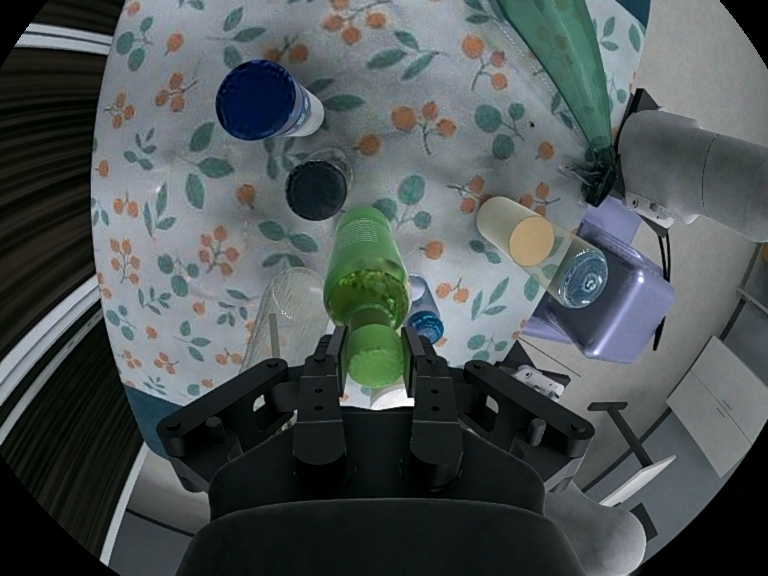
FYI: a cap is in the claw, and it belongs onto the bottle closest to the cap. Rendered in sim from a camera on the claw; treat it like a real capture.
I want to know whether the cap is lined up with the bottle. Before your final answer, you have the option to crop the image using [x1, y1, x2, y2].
[330, 280, 430, 380]
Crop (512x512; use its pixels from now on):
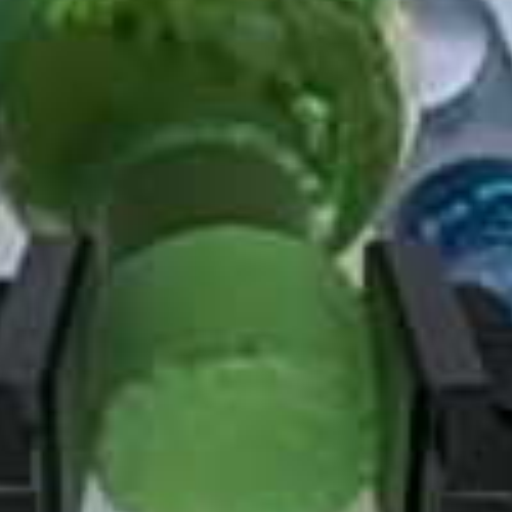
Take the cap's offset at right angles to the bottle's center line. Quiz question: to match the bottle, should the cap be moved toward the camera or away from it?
Away from it
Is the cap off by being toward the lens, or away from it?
Toward the lens, 4.7 mm.
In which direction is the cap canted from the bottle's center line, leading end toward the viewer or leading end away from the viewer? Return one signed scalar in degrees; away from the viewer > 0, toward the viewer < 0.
-1
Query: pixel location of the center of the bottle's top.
(211, 324)
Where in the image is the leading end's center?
(228, 337)
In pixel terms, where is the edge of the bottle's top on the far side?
(219, 412)
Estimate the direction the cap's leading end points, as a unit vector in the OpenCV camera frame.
[-0.06, -0.50, 0.87]
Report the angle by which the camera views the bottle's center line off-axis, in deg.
39°
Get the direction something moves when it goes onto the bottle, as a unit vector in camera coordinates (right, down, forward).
[-0.08, -0.48, 0.87]
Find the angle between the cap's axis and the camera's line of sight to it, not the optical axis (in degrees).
41°
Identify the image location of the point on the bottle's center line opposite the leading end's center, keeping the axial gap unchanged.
(215, 372)
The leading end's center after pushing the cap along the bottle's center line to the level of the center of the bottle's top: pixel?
(223, 290)
